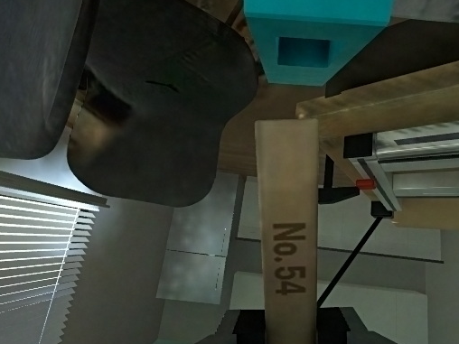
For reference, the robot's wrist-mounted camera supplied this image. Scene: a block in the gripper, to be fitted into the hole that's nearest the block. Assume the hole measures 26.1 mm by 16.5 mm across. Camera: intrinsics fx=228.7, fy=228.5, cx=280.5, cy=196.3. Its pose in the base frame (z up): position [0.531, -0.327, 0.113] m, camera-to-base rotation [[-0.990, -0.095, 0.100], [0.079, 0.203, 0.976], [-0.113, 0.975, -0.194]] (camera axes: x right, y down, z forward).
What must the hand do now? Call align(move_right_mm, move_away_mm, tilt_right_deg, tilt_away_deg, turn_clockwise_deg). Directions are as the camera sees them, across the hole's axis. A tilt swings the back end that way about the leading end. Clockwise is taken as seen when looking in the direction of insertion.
align(4.5, 4.1, -5, 3, -1)

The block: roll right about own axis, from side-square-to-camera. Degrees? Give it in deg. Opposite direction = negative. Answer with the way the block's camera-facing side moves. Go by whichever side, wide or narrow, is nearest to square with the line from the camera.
+2

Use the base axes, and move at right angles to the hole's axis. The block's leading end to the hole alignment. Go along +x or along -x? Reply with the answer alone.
-x

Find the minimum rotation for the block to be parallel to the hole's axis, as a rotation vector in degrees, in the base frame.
[-2, 5, -3]

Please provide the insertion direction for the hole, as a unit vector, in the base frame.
[0.00, -0.49, -0.87]

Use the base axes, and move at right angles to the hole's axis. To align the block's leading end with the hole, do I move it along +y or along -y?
+y

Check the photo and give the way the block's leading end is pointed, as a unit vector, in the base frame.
[0.09, -0.45, -0.89]

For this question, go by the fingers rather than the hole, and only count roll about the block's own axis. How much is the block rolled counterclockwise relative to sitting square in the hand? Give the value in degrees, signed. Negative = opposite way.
-1

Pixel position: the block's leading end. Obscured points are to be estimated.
[285, 122]

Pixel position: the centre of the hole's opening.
[306, 55]

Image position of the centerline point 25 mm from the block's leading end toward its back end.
[287, 205]

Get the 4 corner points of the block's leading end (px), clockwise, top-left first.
[253, 120], [319, 118], [307, 123], [261, 125]

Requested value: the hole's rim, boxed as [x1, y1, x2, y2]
[275, 36, 348, 68]

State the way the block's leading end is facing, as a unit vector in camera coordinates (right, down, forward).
[-0.03, -0.97, -0.25]

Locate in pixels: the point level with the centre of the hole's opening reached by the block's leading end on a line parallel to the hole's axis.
[289, 50]
